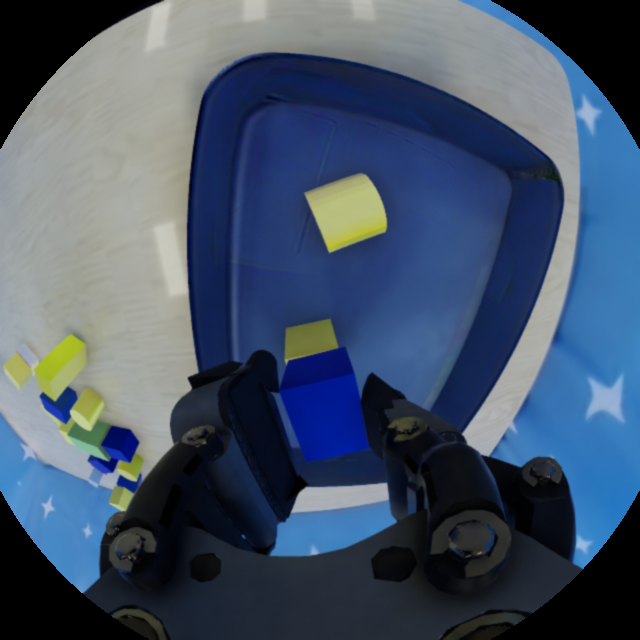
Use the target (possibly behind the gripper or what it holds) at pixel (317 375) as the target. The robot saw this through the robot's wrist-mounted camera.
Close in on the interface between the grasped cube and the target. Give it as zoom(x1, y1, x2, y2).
zoom(250, 310, 430, 490)
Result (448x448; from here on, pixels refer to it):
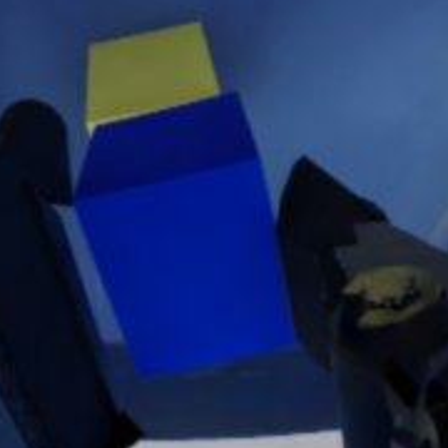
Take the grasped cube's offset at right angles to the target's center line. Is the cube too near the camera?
Yes
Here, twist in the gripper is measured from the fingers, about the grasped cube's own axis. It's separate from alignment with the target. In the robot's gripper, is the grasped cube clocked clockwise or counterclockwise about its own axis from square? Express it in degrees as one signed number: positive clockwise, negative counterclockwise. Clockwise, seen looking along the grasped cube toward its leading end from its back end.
-1
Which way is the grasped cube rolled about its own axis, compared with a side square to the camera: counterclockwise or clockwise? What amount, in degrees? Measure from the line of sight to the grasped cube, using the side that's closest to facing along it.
10° counterclockwise
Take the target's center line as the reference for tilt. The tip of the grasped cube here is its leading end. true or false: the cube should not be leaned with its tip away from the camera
true
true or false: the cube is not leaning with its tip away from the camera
false
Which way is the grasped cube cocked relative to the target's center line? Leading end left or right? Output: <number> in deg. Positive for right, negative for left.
2
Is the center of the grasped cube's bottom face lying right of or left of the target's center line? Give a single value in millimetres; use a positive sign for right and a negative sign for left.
3.4
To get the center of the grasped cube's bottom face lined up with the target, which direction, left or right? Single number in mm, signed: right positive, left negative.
-3.4
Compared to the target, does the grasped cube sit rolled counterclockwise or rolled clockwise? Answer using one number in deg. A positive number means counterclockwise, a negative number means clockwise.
2
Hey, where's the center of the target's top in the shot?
(167, 162)
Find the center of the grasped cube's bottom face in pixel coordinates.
(188, 191)
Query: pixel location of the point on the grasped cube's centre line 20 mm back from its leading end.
(192, 246)
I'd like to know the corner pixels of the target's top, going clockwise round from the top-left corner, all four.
(85, 123), (221, 94), (241, 195), (120, 220)
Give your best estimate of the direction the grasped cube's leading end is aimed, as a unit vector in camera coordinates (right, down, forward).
[-0.01, -0.20, 0.98]
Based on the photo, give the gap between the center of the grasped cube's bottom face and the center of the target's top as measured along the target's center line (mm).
12.3
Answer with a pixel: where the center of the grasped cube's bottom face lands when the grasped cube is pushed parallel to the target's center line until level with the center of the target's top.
(182, 151)
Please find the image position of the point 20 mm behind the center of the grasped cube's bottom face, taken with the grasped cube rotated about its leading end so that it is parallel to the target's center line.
(200, 270)
